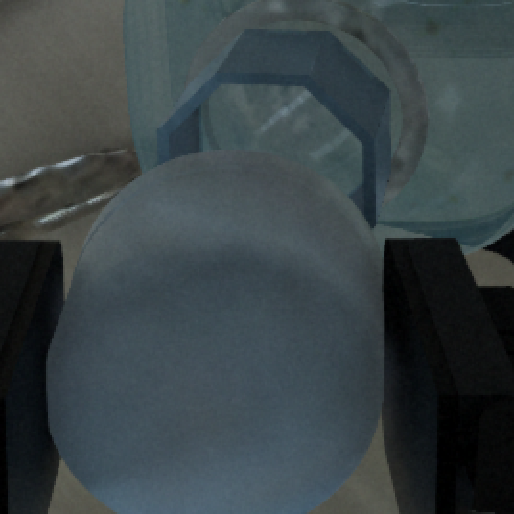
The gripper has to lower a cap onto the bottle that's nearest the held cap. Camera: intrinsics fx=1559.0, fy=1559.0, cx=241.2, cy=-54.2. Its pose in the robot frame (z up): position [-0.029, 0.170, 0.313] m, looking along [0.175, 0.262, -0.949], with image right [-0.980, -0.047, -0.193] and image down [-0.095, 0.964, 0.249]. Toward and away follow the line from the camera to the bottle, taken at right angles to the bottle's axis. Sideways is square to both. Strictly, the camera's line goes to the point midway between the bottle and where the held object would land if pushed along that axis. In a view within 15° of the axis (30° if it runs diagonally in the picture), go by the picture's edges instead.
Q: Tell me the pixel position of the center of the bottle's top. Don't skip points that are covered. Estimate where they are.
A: x=266, y=177
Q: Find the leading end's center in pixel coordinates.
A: x=230, y=289
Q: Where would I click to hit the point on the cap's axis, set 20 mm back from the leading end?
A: x=231, y=400
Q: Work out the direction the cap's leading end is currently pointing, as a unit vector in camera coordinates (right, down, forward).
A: [-0.01, -0.30, 0.96]
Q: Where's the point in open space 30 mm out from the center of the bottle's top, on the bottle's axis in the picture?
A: x=212, y=297
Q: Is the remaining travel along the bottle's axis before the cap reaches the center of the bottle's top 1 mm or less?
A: no
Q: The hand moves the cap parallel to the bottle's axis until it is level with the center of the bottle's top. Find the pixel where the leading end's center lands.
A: x=267, y=204
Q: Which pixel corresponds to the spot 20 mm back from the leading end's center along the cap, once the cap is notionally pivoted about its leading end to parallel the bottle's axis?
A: x=186, y=389
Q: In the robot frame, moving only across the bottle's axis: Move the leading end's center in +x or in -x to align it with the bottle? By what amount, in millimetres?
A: +x, 0.3 mm
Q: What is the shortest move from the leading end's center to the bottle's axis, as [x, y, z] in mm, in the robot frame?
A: [0.3, -3.3, 0.0]
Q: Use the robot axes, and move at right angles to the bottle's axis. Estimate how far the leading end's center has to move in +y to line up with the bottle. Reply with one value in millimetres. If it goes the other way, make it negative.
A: -3.3
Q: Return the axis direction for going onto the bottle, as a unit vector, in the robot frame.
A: [0.00, 0.00, -1.00]
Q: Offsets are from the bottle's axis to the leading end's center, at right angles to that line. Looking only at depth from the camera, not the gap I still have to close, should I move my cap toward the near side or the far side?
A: Toward the near side.
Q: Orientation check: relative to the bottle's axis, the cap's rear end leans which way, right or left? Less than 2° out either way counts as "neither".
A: right
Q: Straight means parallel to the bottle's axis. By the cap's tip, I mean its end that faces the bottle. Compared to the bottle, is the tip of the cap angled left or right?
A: Left.
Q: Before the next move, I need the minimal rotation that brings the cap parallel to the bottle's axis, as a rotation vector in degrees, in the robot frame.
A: [2, 12, 0]
